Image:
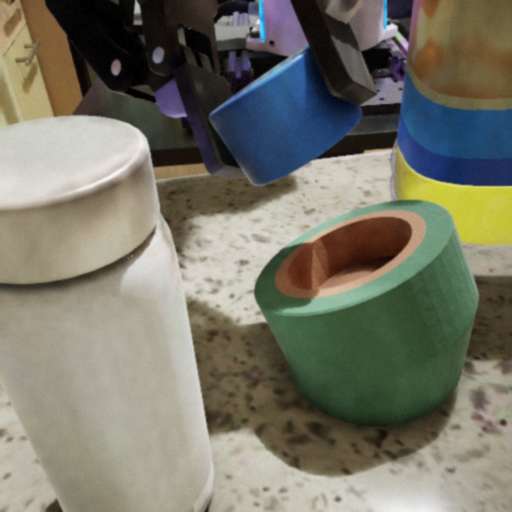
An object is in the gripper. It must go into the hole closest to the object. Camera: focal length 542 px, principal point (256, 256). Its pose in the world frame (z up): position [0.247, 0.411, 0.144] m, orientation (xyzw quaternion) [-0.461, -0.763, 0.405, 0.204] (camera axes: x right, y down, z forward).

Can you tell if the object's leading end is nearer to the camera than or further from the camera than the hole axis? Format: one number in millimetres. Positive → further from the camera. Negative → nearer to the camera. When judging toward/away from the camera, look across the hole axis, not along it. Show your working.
Leading end at (307, 150), hole at (347, 250)
Gap along the axis ≈ 33.2 mm
Pushed straight in, it lands at (345, 237)
Its miss has a component of 12.9 px further from the camera
Scale that way ≈ 1.19 px/mm
Offset = 12.9 / 1.19 = 10.8 mm
Final answer: 10.8
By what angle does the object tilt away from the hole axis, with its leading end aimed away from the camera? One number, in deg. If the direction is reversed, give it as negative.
-2
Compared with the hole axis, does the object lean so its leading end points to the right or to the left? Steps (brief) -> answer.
Leading end at (307, 150)
20 mm back along its center line: (273, 96)
If it were straight, that would be at (281, 91)
The difference has a component of 9.2 px to the left
At about 3.27 px/mm, that's 9.2 / 3.27 = 2.8 mm
Its rear end leans asin(2.8 / 20) = 8° that way, so its leading end points to the right
Final answer: right
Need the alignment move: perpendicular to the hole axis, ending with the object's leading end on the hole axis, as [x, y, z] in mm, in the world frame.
[9.8, 4.5, 2.1]
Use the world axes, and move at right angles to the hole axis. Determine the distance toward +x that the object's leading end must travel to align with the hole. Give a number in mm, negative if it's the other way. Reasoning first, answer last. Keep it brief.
Move to the right ≈ -1.2 mm, along [-0.55, 0.76, 0.36]
Move further from the camera ≈ -10.9 mm, along [-0.84, -0.50, -0.23]
x: -1.2 × -0.55 + -10.9 × -0.84 = 9.8 mm
Final answer: 9.8
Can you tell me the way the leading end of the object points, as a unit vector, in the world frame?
[-0.05, 0.55, -0.84]
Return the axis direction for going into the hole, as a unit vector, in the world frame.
[0.00, 0.43, -0.90]
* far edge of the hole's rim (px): (337, 228)
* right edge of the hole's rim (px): (410, 223)
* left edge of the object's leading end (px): (252, 185)
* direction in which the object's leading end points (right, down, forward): [0.55, 0.78, 0.29]
